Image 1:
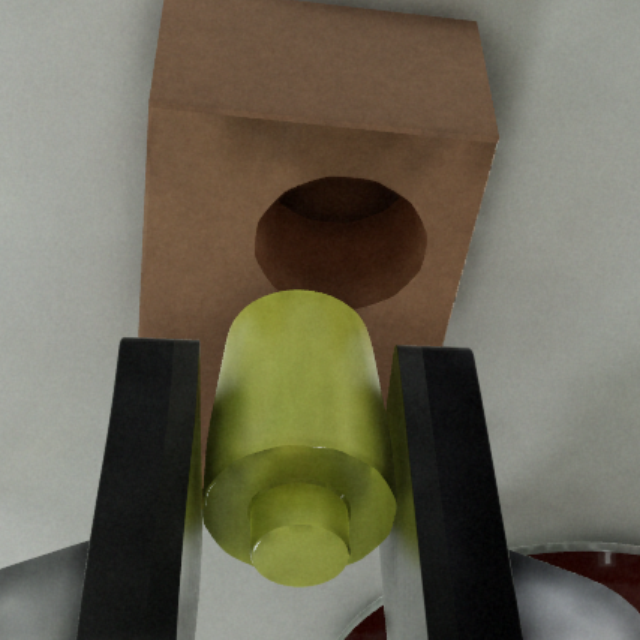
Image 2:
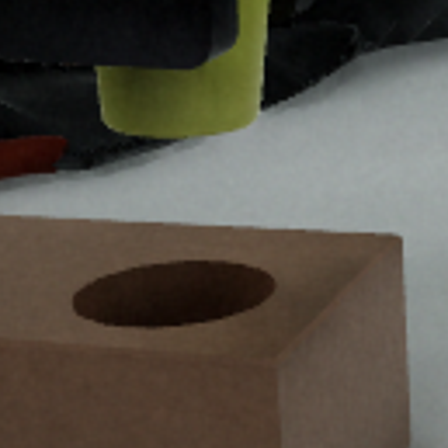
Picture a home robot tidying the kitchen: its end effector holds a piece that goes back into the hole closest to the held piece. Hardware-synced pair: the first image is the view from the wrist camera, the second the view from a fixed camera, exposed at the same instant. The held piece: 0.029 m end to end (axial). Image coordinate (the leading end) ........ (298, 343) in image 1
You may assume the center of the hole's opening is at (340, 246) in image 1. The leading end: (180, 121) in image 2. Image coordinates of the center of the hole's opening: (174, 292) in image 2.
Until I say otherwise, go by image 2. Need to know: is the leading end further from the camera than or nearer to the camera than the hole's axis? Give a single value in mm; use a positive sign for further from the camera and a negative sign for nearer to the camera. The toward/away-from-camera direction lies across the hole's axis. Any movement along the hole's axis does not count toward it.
5

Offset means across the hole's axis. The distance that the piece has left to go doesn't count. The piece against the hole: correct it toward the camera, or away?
toward the camera

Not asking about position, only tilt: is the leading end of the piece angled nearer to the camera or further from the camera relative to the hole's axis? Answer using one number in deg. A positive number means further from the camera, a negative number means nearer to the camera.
1

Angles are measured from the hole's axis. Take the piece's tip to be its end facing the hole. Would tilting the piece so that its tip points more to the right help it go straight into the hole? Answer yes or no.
yes

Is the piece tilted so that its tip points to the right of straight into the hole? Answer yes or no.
no
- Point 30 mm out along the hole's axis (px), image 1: (347, 442)
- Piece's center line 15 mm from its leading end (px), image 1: (298, 445)
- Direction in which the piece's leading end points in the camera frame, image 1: [-0.04, -0.64, 0.77]
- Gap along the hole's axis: 16 mm
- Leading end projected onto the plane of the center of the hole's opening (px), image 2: (192, 276)
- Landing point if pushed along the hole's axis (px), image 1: (298, 244)
